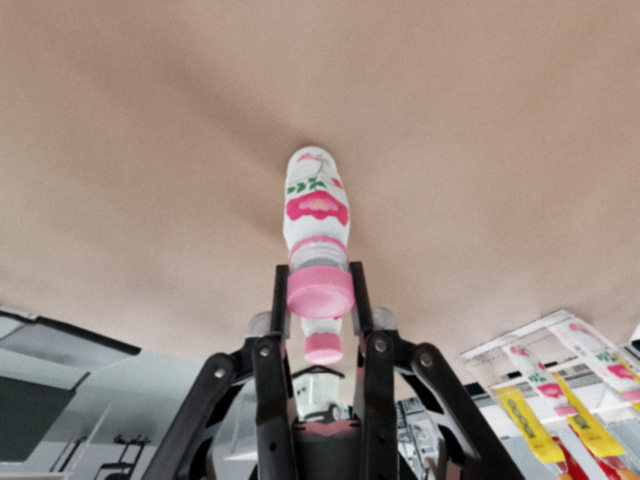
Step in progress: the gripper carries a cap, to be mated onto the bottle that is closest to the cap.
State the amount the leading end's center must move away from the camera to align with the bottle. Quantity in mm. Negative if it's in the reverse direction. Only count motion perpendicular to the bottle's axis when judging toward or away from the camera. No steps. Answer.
0.4
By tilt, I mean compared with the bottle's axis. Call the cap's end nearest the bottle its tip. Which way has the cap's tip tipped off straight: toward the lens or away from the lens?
Toward the lens, by 6°.
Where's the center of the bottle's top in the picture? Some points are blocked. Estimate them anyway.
(319, 275)
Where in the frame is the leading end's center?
(319, 286)
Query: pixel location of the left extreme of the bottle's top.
(292, 277)
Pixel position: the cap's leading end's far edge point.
(321, 302)
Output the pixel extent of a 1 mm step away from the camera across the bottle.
1.1
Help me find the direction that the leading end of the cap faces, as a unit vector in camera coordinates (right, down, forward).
[-0.04, -0.70, 0.71]
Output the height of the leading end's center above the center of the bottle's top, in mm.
8.9
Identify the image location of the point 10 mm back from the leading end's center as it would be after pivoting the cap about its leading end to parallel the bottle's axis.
(321, 300)
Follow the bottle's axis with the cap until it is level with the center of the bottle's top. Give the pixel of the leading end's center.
(319, 275)
